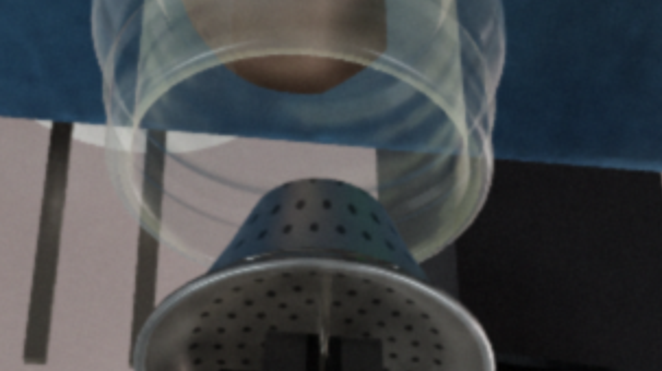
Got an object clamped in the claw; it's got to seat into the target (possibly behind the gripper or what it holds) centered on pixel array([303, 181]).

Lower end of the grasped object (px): (321, 229)
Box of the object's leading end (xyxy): [246, 174, 394, 278]
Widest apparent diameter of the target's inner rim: 342 px
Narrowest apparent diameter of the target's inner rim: 220 px
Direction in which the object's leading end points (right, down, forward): [-0.06, -0.84, 0.54]
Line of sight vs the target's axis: 51°
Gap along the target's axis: 8.2 mm
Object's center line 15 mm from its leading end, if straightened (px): (321, 318)
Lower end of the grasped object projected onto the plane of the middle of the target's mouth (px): (320, 183)
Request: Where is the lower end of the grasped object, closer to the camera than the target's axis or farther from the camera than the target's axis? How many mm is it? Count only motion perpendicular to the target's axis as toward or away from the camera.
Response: Farther, 0.3 mm
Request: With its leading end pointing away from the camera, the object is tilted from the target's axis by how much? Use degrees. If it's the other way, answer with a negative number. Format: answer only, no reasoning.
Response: 7
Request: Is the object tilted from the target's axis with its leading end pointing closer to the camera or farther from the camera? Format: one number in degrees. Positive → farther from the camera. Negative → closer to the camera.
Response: 7
